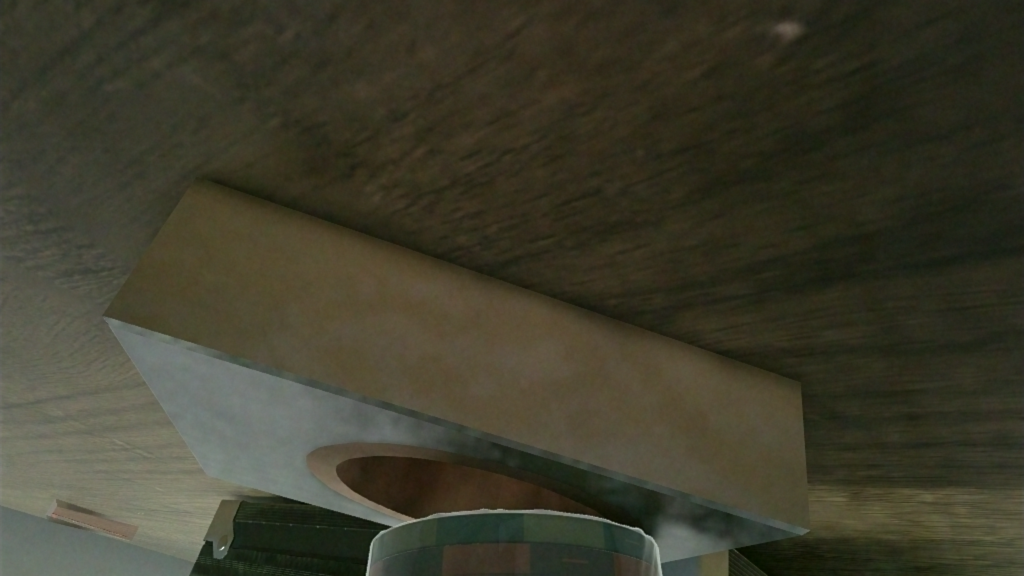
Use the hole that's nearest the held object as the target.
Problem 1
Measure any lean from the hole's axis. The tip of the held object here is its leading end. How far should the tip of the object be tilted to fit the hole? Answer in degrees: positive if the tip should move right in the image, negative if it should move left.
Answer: +11°
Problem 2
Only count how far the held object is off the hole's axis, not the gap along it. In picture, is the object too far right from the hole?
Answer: Yes
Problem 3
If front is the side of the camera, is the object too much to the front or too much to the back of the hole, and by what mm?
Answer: Too much to the front, 3.0 mm.
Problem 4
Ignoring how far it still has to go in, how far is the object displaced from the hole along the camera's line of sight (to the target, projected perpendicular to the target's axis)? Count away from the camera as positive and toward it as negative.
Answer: -3.0 mm
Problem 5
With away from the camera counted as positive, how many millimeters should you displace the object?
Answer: 3.0 mm
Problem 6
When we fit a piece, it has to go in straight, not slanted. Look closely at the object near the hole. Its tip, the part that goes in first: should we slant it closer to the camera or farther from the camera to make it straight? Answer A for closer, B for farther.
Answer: A
